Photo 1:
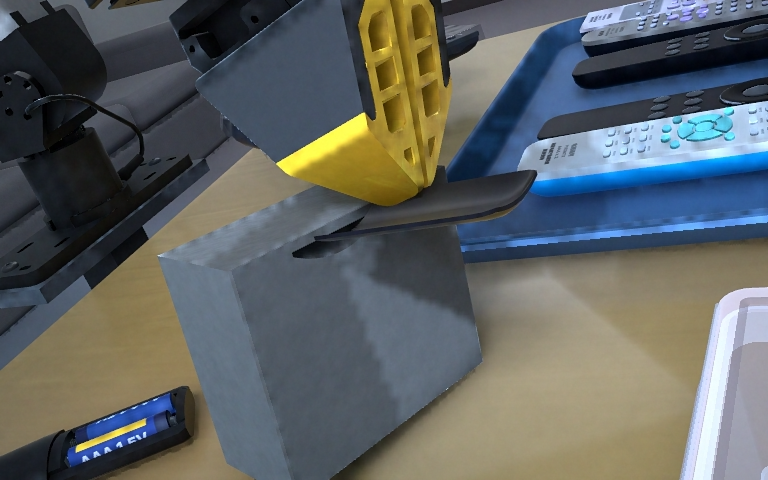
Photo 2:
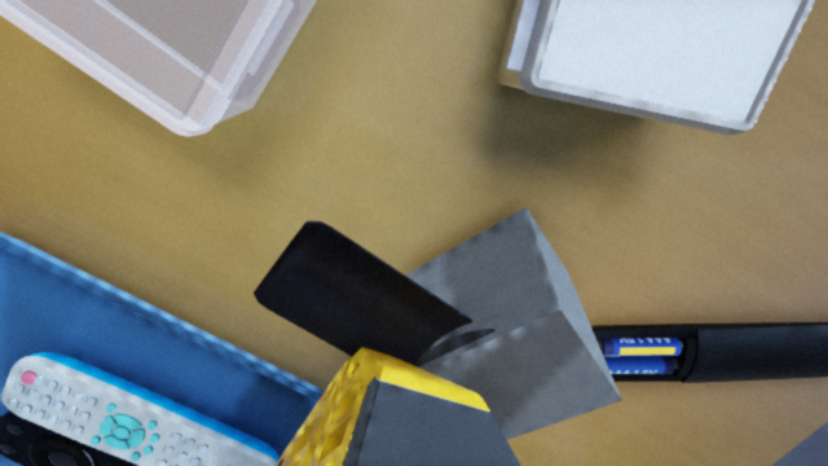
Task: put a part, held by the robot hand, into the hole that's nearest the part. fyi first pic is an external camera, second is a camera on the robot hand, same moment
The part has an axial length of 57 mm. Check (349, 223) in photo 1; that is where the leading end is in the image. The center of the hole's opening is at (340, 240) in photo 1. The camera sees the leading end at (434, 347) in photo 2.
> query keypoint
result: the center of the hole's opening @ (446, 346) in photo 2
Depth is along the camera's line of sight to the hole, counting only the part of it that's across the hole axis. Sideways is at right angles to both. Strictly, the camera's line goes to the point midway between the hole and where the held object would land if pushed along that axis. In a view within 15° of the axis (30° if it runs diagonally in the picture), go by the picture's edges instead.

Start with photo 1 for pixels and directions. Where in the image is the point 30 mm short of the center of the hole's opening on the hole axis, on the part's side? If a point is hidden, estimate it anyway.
(407, 249)
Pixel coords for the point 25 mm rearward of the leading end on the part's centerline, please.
(418, 213)
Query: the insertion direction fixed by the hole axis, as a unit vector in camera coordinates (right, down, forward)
[-0.69, -0.09, 0.72]
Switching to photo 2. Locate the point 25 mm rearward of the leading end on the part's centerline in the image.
(371, 310)
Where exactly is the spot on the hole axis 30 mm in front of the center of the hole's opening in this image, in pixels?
(394, 283)
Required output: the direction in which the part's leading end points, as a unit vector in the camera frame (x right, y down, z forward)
[0.79, 0.55, 0.28]
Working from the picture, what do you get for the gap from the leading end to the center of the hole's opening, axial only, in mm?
5.7
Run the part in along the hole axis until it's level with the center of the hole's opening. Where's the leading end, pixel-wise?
(443, 359)
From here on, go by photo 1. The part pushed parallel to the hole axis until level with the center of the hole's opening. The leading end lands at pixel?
(337, 222)
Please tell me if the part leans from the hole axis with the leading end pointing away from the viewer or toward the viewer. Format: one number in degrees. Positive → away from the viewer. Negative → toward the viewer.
-11
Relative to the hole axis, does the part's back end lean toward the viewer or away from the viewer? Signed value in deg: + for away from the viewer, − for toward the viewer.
+11
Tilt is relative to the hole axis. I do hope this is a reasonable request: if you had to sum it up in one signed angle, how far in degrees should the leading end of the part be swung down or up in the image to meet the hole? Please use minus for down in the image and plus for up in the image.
+13°
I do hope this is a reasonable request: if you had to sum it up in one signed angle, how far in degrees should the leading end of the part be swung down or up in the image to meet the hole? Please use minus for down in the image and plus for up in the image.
+13°
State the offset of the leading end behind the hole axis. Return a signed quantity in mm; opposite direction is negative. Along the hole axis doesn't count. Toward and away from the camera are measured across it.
-1.9
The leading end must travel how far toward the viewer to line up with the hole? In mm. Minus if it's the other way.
-1.9
